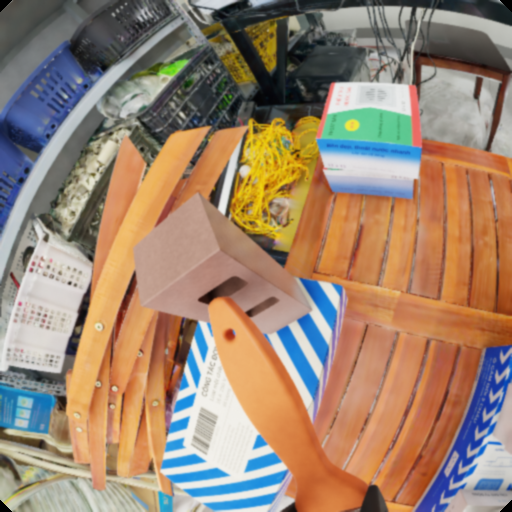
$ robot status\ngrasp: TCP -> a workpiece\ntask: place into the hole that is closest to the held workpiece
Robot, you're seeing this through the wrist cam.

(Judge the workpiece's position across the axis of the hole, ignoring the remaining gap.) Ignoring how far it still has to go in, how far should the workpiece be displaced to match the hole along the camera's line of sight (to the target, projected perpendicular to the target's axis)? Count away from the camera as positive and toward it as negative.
+1.4 mm
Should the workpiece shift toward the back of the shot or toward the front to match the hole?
Toward the back
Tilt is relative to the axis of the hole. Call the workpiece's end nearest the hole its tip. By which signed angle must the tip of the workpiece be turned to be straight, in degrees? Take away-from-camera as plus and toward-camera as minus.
+14°
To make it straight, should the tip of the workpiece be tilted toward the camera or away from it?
The tip should be tilted 14° away from the camera.
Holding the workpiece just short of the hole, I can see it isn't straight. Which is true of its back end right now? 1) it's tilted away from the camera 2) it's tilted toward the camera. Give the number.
1
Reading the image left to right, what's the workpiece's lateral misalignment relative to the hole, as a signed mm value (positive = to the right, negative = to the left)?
-3.1 mm
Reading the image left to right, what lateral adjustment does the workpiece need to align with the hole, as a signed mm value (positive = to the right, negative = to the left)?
+3.1 mm
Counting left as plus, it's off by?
3.1 mm
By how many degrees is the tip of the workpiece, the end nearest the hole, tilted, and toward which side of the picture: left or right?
5° to the left
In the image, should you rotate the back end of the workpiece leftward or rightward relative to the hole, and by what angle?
Leftward, 5°
